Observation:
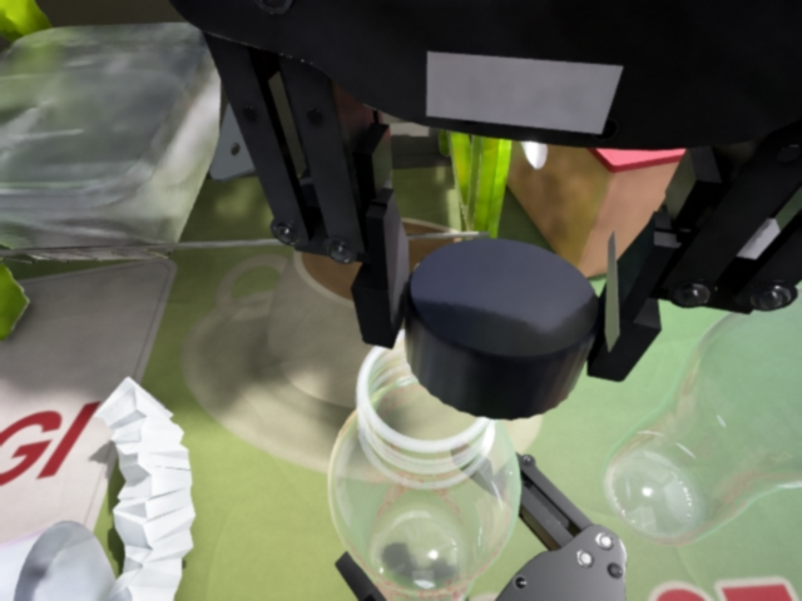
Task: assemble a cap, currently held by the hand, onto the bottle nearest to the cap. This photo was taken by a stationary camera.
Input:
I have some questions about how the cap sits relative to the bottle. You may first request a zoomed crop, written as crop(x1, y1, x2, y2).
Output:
crop(320, 170, 710, 560)
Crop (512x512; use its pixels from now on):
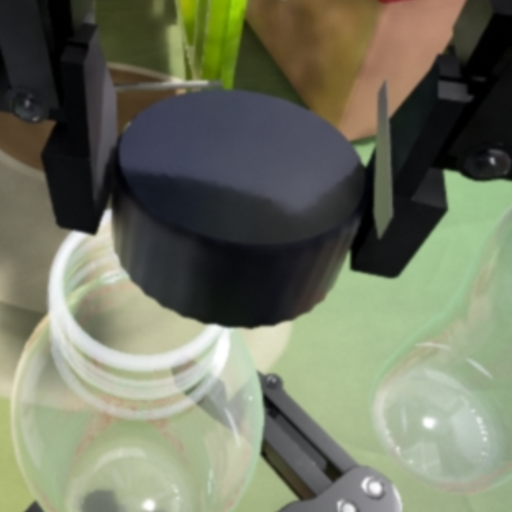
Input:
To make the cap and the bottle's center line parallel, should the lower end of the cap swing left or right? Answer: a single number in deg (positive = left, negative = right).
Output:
-0.4
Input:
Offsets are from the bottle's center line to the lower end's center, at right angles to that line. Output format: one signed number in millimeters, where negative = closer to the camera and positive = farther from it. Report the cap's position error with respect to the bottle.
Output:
8.2
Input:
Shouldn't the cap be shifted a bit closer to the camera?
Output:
Yes
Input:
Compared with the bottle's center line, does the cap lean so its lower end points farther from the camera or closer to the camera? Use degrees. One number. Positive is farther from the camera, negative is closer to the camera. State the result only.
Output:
-9.5
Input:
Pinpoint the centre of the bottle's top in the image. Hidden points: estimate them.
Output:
(140,276)
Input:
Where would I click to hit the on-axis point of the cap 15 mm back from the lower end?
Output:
(236,168)
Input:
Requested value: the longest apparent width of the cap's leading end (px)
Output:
233 px
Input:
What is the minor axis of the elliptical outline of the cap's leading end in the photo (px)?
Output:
164 px
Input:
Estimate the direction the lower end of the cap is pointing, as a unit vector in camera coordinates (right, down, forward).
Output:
[-0.01, 0.76, 0.65]
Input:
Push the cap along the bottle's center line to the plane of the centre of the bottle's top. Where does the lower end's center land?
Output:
(220,248)
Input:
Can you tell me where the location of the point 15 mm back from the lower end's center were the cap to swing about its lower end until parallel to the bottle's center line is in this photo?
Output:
(235,179)
